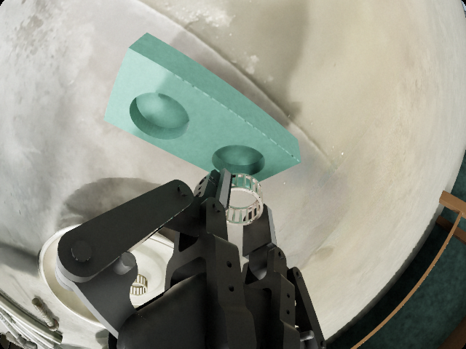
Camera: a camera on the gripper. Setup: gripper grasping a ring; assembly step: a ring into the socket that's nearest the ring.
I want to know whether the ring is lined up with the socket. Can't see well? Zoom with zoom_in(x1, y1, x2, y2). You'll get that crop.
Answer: zoom_in(190, 110, 310, 230)
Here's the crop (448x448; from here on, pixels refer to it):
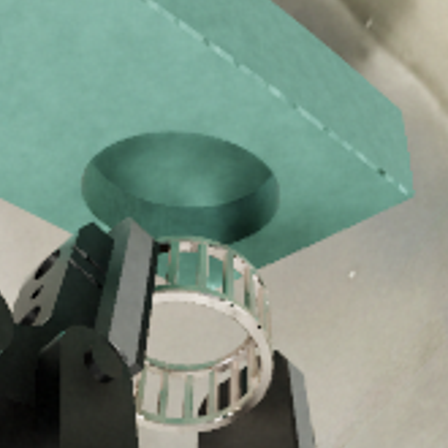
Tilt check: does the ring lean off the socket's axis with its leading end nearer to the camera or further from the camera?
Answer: further
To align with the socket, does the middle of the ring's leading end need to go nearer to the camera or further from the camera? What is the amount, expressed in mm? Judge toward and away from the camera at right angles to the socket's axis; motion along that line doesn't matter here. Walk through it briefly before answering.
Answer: Leading end at (183, 308), socket at (180, 196)
Gap along the axis ≈ 16.9 mm
Pushed straight in, it lands at (188, 234)
Its miss has a component of 37.4 px further from the camera
Scale that way ≈ 2.79 px/mm
Offset = 37.4 / 2.79 = 13.4 mm
Final answer: nearer, 13.4 mm
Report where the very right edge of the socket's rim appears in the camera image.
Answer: (279, 204)
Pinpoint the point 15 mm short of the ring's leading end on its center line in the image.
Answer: (179, 357)
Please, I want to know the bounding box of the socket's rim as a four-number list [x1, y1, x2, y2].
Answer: [80, 131, 280, 248]
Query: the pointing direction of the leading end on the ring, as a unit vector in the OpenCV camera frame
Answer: [0.07, -0.51, 0.85]
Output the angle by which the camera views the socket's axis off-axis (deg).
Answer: 55°
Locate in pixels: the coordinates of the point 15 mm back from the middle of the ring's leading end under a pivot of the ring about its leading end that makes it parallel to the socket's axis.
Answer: (178, 379)
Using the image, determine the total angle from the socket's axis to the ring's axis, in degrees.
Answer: 27°
